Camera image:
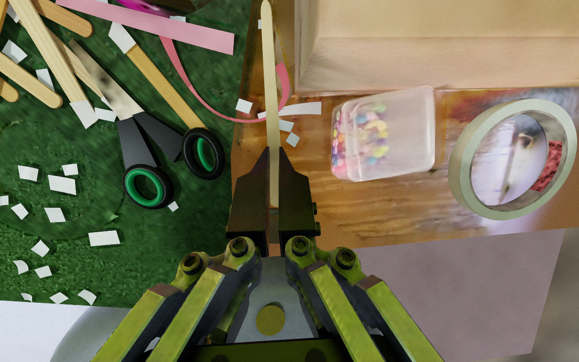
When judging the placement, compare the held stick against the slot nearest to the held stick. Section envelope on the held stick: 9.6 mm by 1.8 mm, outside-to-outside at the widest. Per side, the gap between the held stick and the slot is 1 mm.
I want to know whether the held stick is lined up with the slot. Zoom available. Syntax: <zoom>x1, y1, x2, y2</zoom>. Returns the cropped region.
<zoom>240, 140, 340, 240</zoom>
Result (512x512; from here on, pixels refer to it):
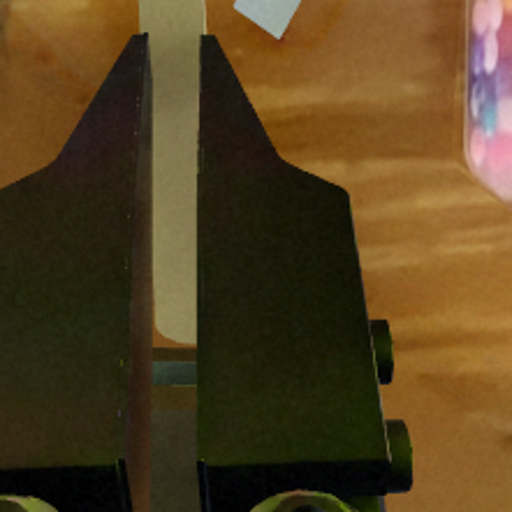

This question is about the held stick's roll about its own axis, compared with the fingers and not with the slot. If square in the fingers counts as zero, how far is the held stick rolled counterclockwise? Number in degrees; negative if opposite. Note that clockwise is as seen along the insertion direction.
-6

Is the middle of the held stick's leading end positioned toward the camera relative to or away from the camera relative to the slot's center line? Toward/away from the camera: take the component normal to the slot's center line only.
away

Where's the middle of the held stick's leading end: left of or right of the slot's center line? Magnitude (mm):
right, 5 mm

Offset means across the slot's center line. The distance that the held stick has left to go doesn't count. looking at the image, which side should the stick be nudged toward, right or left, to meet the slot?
left

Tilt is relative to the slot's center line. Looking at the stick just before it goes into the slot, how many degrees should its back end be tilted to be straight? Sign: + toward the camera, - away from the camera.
+5°

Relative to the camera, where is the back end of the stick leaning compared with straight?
Away from the camera
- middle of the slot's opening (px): (161, 372)
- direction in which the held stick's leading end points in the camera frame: [0.00, 0.78, 0.63]
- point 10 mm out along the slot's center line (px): (156, 327)
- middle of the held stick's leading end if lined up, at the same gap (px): (159, 359)
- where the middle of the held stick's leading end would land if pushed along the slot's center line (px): (191, 354)
